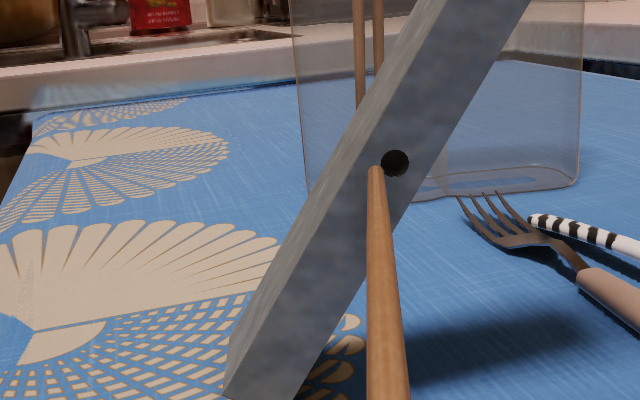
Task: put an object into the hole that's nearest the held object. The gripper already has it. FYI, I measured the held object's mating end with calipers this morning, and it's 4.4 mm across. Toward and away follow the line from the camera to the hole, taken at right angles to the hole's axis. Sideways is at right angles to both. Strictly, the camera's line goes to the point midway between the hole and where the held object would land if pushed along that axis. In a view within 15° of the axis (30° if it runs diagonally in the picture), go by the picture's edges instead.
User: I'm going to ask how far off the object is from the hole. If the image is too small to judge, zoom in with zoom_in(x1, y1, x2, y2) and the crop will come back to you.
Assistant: zoom_in(290, 110, 430, 250)
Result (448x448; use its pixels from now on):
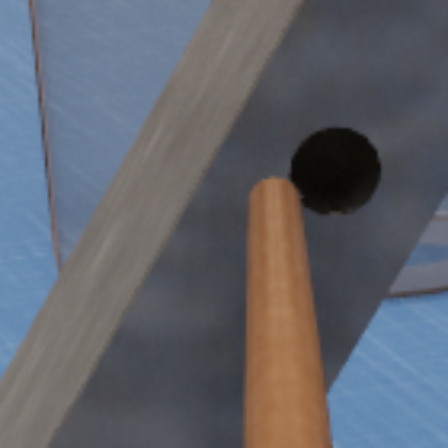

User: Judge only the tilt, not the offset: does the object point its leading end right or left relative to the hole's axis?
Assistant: right

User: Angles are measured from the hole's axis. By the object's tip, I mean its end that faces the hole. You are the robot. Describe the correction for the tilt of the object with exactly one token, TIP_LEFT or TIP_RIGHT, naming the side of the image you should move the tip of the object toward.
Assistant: TIP_LEFT

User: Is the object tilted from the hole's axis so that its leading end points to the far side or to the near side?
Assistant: near side

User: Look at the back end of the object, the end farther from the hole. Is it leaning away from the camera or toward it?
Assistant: Away

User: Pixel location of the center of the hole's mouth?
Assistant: (335, 172)

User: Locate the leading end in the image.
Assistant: (273, 196)

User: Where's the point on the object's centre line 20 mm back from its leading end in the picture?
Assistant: (280, 311)

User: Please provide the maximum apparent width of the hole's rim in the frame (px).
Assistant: 93

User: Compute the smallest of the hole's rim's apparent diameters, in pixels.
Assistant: 87

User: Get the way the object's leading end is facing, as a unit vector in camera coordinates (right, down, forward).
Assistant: [0.05, -0.40, 0.91]

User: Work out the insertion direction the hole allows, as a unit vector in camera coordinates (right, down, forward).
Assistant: [-0.06, -0.29, 0.96]

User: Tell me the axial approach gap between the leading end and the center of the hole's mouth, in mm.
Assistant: 4.6

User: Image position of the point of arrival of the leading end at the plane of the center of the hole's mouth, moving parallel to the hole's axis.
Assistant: (265, 180)

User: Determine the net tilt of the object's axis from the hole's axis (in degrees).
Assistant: 9
